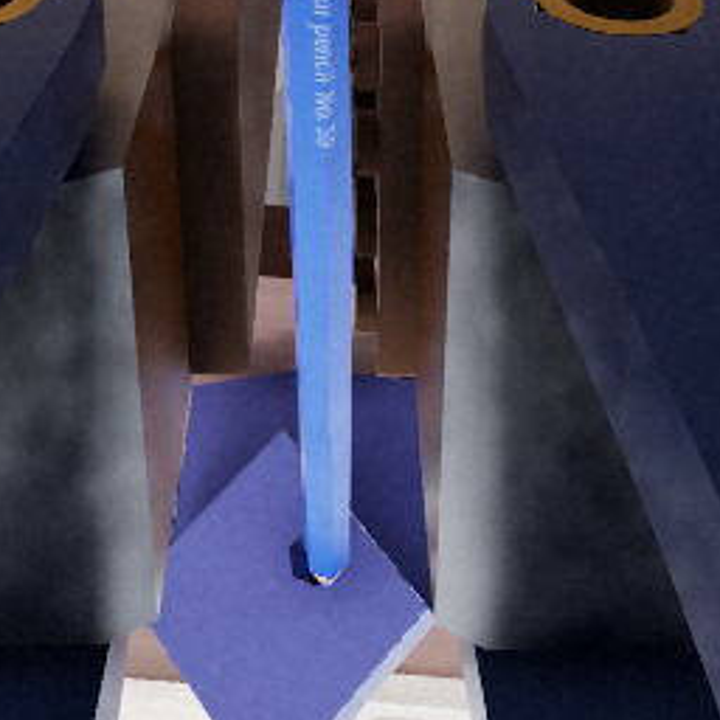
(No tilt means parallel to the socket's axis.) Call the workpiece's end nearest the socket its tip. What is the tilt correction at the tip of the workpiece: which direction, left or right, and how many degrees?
Right, 8°
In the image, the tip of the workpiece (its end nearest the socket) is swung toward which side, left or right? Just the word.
left
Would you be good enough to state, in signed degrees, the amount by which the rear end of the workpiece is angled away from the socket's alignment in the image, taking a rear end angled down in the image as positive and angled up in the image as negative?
-15°
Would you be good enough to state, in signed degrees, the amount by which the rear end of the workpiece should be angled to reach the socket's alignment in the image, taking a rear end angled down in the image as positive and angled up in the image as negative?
+15°
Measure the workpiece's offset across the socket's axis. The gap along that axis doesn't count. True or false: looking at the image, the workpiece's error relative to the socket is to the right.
True
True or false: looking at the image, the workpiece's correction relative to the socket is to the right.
False
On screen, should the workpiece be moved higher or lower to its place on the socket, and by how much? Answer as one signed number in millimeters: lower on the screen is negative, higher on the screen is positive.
+4.1 mm
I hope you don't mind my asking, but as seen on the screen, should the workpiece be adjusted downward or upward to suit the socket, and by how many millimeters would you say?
Upward, 4.1 mm
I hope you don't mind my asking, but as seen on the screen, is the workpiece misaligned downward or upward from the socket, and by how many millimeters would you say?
Downward, 4.1 mm
